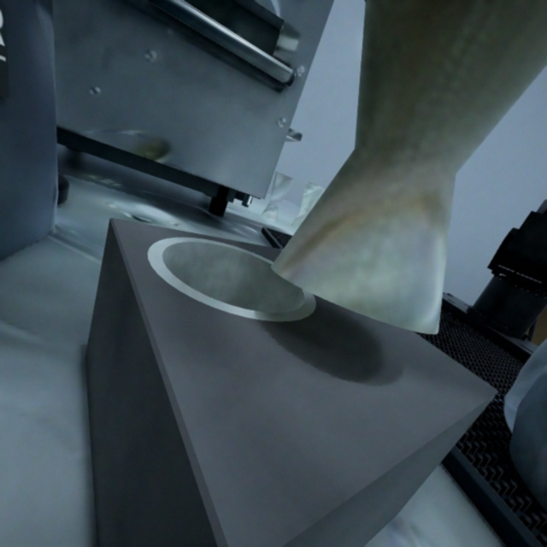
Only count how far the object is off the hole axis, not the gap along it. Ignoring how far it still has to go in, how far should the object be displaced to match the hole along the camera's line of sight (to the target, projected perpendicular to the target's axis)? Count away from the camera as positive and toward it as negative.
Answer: +13 mm
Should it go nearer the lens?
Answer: No
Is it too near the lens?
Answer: Yes
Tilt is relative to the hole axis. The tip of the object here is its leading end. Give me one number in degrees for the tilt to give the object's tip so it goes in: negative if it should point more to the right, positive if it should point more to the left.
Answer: +3.1°
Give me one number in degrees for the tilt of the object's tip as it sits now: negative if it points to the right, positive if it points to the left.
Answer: -3.1°
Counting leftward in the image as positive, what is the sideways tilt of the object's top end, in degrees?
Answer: 3.1°
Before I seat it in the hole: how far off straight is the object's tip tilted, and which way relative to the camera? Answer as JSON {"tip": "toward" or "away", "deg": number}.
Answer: {"tip": "toward", "deg": 9.4}
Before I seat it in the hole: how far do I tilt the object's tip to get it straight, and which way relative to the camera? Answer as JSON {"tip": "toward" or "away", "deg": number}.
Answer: {"tip": "away", "deg": 9.4}
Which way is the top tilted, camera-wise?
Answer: Away from the camera.
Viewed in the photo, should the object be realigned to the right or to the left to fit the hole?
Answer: Left
